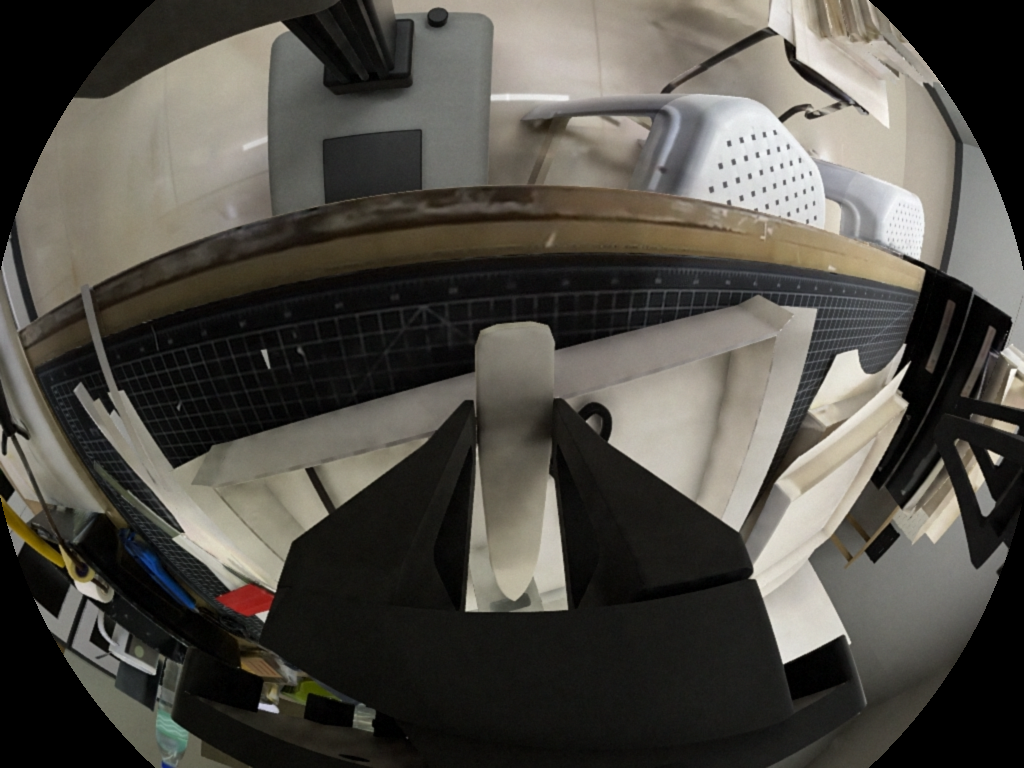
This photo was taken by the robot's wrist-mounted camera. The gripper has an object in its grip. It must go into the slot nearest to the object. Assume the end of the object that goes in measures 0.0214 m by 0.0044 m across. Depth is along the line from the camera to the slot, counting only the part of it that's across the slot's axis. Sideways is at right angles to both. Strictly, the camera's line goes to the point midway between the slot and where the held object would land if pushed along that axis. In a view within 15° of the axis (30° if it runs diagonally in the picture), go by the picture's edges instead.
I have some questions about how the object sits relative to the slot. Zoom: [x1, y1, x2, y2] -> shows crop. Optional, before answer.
[480, 520, 590, 630]
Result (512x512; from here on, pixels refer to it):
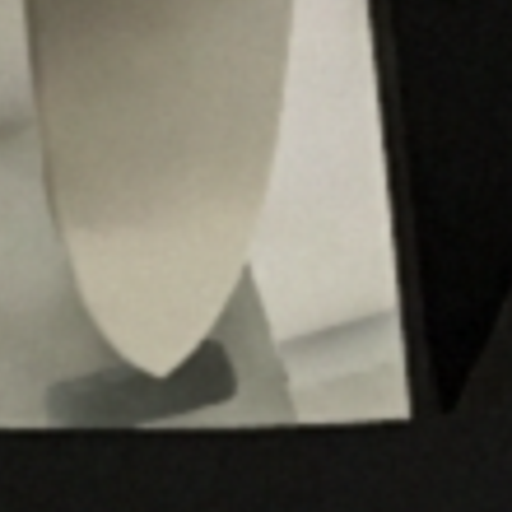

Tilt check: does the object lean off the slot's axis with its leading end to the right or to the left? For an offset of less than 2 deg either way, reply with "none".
left

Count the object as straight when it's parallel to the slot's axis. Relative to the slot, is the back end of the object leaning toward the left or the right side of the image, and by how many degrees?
Toward the right side, 9 degrees

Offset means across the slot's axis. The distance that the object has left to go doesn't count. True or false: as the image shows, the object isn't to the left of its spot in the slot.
True

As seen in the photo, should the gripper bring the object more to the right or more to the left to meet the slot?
It should bring it more to the left.

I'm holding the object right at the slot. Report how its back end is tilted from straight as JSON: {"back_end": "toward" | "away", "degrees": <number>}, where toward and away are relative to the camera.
{"back_end": "toward", "degrees": 5}

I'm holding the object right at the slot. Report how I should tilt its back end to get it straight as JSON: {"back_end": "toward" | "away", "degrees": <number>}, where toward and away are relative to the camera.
{"back_end": "away", "degrees": 5}

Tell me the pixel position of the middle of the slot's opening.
(139, 392)

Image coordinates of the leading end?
(158, 366)

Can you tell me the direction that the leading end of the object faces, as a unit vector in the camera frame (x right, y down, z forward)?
[0.00, 0.82, 0.57]

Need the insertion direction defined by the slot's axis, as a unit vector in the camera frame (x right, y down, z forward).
[0.17, 0.82, 0.55]

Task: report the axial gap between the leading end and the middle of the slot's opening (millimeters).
7.8

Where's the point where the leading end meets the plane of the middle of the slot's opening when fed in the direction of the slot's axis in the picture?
(167, 385)

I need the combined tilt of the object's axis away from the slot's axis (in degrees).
10
